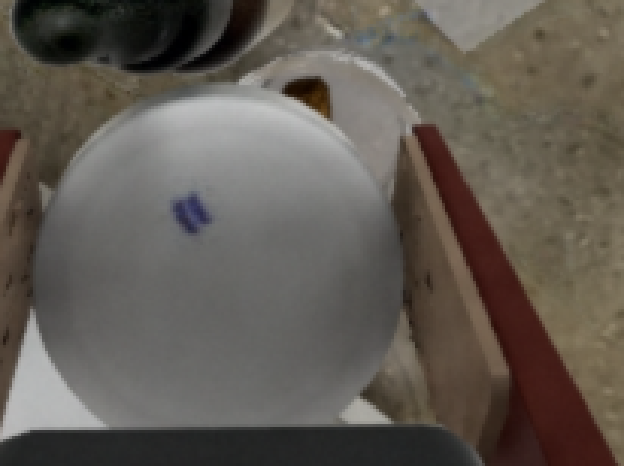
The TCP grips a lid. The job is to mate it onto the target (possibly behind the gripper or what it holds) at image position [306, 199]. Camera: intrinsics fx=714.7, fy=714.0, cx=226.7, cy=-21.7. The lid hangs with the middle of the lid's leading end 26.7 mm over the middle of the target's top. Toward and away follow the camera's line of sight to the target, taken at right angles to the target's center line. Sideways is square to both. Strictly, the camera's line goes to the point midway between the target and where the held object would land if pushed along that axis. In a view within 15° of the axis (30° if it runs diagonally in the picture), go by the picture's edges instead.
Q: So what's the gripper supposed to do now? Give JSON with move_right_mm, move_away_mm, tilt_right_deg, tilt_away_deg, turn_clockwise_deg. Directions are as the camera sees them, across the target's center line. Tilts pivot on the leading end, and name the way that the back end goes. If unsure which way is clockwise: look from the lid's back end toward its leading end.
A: {"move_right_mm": 10.2, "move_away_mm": -4.0, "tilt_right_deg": -12, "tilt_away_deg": 5, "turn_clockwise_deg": 0}
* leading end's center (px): (218, 255)
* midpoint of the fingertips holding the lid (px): (217, 190)
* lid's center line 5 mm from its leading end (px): (218, 269)
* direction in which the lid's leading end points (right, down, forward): [-0.02, -0.04, 1.00]
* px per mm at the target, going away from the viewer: 5.1
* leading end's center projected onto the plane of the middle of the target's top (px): (248, 196)
